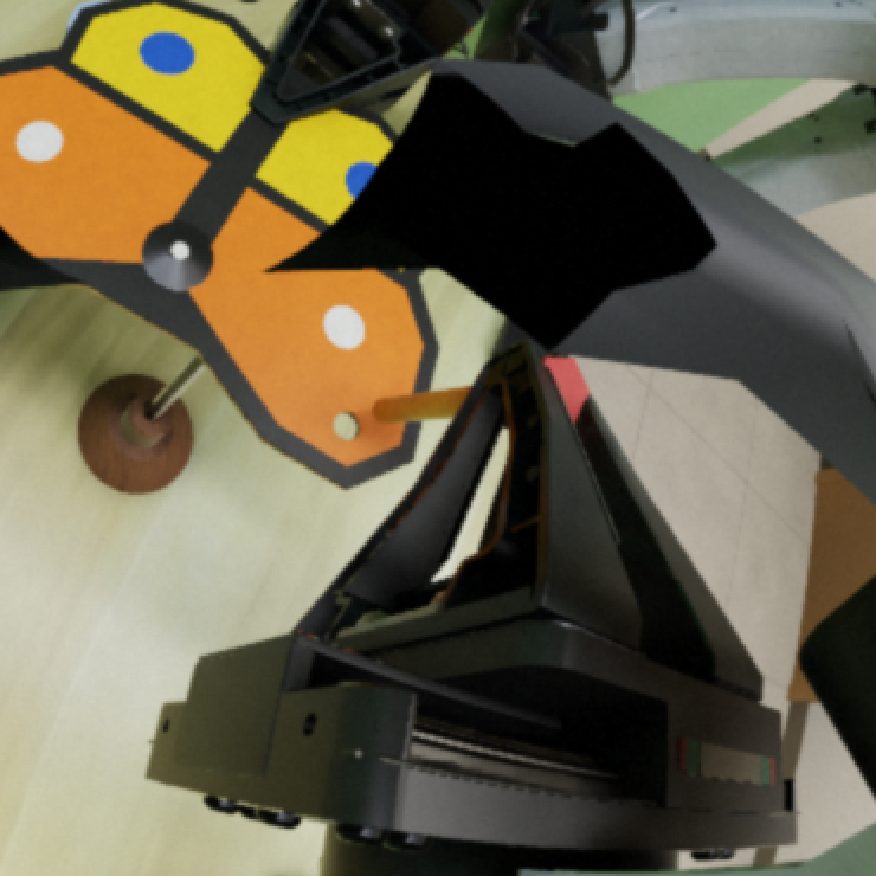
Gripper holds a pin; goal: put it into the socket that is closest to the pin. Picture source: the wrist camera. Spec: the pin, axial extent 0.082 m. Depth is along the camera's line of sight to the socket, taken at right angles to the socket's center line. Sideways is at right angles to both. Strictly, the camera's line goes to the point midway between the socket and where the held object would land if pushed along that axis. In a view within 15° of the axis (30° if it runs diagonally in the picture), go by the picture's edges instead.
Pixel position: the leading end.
(381, 411)
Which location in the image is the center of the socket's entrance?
(346, 425)
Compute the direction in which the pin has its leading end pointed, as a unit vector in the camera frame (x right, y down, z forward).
[-0.60, 0.05, 0.80]
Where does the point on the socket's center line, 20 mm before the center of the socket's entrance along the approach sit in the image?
(375, 412)
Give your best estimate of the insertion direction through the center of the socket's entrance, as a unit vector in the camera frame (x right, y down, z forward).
[-0.61, 0.21, 0.76]
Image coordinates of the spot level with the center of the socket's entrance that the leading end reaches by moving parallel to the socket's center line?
(357, 422)
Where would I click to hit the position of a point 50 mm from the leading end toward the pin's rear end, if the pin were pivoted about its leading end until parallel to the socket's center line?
(478, 368)
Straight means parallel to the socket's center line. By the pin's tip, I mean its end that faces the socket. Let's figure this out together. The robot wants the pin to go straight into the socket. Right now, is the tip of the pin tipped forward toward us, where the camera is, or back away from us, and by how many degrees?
Back away from us, 5.4 degrees.
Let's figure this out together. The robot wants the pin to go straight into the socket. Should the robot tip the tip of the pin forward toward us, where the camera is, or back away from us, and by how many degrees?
Forward toward us, 5.4 degrees.
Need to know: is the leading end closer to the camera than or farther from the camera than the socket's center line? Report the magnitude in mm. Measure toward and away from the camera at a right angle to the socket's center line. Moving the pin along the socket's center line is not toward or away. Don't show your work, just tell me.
farther, 4.3 mm
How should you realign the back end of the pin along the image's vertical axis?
Tilt it up
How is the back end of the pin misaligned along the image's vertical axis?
Tilted down
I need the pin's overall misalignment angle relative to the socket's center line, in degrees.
10.0°
